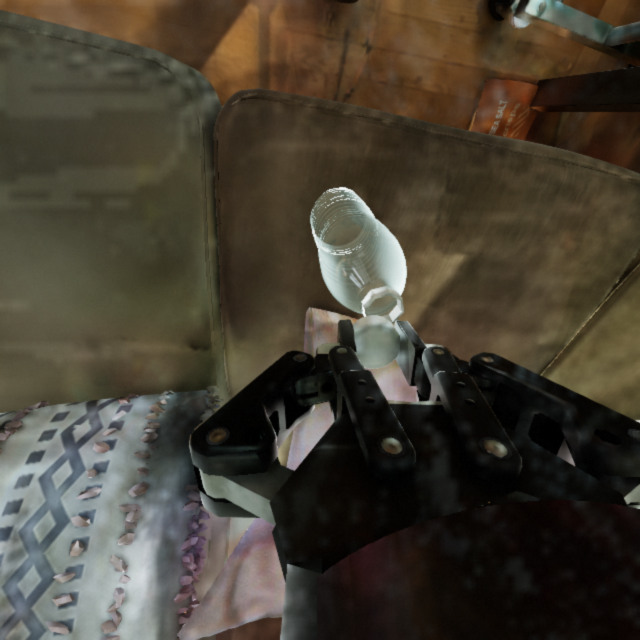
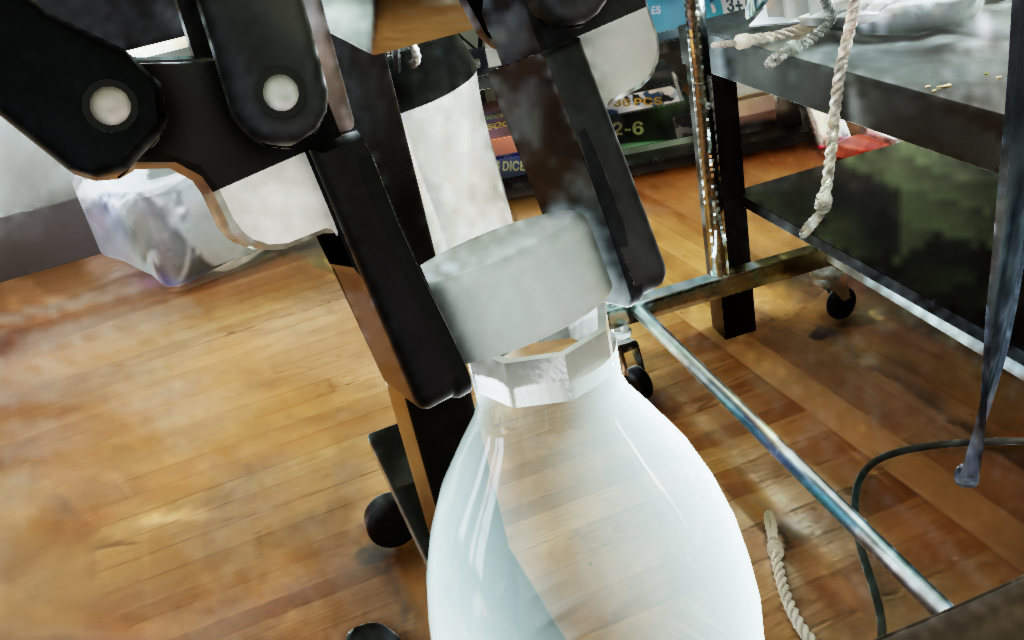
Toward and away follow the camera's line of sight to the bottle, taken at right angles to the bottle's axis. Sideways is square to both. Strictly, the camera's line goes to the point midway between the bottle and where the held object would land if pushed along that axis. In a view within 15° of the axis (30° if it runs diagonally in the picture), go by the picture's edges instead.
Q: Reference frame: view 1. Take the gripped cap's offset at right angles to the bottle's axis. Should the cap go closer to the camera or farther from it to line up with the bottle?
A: Closer
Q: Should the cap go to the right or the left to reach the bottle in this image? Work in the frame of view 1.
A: The right
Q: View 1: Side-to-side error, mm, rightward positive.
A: -13 mm
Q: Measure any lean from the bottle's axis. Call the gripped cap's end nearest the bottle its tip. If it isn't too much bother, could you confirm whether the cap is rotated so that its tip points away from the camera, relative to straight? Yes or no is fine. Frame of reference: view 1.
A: Yes
